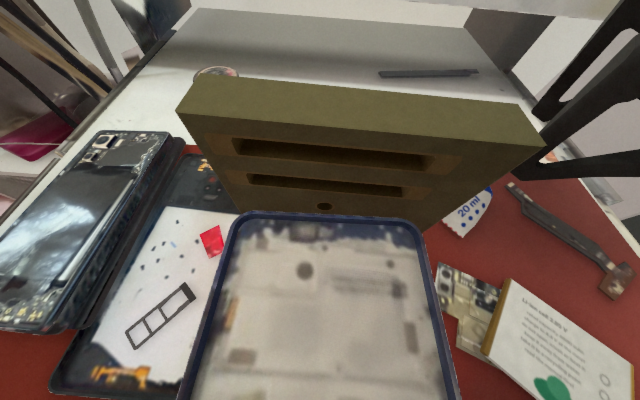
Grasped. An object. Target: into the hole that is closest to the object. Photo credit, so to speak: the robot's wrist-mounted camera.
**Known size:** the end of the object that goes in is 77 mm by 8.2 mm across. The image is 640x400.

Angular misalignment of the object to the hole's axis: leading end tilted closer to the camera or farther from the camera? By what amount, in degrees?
farther, 1.4°

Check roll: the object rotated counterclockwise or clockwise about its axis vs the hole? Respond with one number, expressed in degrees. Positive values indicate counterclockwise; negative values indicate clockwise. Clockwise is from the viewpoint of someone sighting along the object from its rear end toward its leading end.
2.5

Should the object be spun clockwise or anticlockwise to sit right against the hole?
clockwise

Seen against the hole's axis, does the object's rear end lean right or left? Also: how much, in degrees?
right, 0.9°

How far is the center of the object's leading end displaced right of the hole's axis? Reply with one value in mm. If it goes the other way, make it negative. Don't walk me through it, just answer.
0.1

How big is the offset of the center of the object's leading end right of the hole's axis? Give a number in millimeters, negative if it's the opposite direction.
0.1

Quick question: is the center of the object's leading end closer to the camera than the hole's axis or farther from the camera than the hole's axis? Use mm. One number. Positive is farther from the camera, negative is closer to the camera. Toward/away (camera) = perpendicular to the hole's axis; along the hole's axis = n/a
-2.3

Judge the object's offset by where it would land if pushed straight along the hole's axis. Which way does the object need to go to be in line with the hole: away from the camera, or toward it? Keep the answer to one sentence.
It needs to go away from the camera.
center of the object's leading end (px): [326, 216]
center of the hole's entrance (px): [328, 185]
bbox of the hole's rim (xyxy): [245, 172, 412, 197]
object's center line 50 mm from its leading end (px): [321, 367]
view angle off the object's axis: 63.1°
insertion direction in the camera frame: [0.07, -0.86, 0.50]
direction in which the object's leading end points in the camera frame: [0.05, -0.85, 0.53]
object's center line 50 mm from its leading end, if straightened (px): [318, 366]
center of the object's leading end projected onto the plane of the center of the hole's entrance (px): [328, 183]
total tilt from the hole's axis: 1.7°
